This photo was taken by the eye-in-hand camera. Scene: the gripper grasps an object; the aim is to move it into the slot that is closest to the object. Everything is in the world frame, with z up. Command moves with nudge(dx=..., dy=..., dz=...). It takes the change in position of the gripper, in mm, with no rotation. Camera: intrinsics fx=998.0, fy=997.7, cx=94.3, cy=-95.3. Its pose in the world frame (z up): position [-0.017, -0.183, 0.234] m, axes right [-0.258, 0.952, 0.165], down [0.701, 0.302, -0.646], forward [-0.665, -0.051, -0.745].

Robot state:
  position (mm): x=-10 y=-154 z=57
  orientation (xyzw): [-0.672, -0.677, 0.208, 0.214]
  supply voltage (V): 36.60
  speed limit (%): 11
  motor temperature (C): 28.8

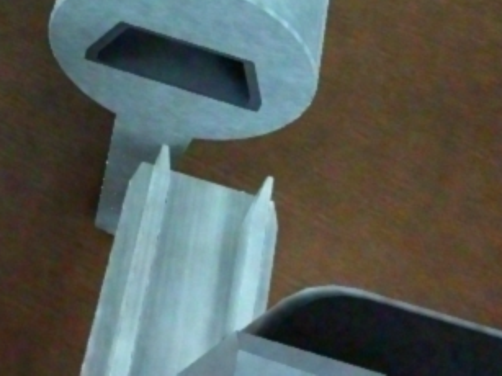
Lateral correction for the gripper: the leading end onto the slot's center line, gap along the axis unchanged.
nudge(dx=0, dy=-12, dz=7)
